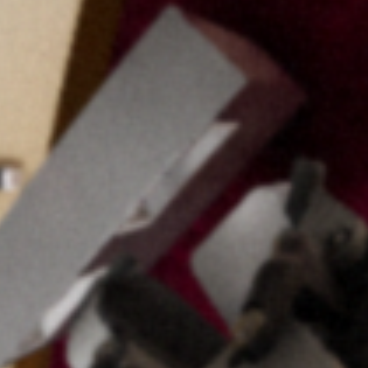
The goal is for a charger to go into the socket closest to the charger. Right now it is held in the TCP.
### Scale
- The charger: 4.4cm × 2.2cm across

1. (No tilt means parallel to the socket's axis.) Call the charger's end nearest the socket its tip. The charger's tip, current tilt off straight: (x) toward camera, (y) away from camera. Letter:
y
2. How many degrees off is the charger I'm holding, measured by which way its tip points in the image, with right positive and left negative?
10°
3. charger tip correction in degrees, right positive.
-10
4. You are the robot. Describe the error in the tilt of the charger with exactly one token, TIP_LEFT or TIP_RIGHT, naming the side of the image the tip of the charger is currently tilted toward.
TIP_RIGHT
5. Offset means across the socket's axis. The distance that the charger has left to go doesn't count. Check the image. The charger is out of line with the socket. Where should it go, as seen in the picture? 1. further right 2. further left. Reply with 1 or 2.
2
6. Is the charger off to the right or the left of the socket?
It's off to the right.
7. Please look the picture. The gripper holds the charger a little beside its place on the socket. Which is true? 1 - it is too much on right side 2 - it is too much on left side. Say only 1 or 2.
1
